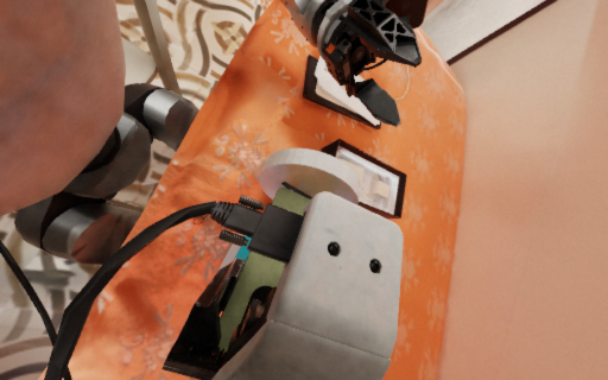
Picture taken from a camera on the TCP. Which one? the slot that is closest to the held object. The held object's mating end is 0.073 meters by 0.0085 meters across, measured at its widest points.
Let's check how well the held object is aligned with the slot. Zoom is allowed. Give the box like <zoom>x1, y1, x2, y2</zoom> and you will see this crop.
<zoom>250, 140, 370, 260</zoom>
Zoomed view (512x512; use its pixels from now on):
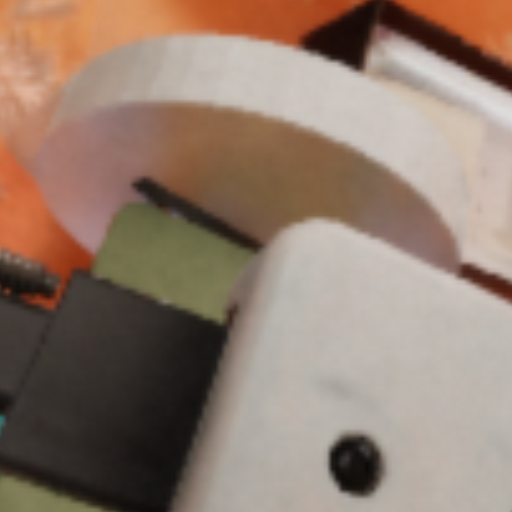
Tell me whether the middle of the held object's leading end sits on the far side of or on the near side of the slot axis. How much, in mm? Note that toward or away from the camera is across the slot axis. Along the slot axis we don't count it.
Can't tell exactly from this view: somewhere between 8.0 mm to the near side and 7.0 mm to the far side. A closer look or another angle would help.
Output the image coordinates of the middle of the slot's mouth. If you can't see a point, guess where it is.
[239, 239]
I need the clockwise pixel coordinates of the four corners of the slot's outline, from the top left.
[128, 185], [143, 175], [341, 289], [322, 295]
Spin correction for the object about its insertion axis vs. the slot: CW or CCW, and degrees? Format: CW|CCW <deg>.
CW 15
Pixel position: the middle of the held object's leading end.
[235, 250]
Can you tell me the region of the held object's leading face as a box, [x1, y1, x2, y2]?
[128, 195, 341, 302]
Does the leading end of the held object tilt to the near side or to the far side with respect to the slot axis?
far side
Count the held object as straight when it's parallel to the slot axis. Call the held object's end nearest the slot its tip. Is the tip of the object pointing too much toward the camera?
No
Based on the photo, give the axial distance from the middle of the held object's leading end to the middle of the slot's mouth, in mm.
5.7
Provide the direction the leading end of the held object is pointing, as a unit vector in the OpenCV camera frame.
[0.24, -0.73, 0.65]
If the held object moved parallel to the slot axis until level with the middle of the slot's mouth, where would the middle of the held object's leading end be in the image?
[240, 234]
